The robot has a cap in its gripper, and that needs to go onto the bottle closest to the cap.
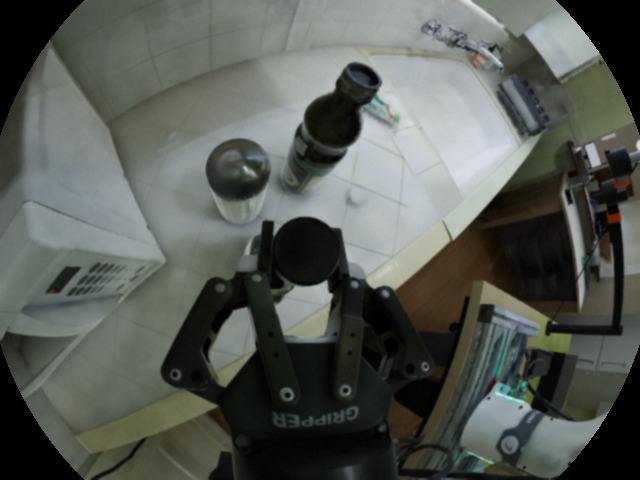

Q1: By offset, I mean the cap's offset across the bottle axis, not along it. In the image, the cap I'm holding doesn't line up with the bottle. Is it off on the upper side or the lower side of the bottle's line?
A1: upper
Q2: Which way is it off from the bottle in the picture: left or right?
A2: Right
